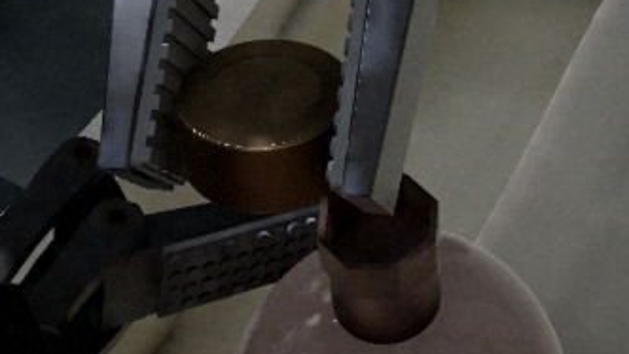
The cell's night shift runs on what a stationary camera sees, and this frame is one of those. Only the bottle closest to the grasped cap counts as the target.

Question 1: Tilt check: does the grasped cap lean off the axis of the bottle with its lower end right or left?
Left

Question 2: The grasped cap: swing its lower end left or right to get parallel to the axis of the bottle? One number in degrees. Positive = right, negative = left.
3

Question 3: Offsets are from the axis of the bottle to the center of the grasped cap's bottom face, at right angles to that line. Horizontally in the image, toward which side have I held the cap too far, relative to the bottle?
The left.

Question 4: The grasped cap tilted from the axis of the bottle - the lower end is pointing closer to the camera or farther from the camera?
Closer

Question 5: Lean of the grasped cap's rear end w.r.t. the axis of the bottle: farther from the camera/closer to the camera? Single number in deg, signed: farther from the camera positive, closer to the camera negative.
10

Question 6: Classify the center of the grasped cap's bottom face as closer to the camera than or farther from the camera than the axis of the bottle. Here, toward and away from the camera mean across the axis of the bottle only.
Closer
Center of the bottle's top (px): (377, 219)
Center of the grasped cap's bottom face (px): (271, 156)
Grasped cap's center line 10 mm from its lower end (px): (266, 110)
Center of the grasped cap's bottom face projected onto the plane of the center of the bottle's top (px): (288, 242)
